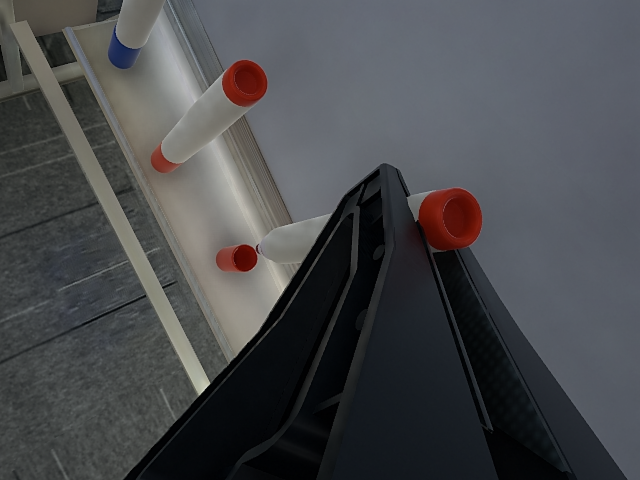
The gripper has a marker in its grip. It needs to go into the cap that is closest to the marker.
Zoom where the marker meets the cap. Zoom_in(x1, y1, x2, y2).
zoom_in(180, 190, 320, 330)
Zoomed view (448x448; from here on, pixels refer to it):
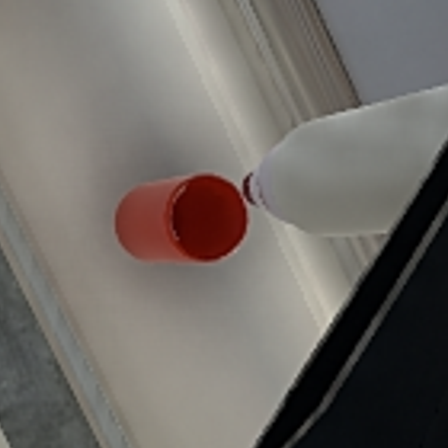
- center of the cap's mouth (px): (207, 217)
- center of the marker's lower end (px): (249, 189)
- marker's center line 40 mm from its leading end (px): (419, 163)
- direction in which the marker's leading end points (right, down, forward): [-0.45, 0.07, 0.89]
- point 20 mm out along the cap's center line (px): (266, 214)
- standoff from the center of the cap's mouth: 30 mm
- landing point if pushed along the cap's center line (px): (161, 199)
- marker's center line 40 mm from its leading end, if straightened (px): (420, 171)
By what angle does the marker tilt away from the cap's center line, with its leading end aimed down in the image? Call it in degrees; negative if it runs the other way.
1
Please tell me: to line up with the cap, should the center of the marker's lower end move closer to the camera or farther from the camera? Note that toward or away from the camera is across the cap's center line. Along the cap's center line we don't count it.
farther
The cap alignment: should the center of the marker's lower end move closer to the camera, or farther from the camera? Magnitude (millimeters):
farther, 6 mm
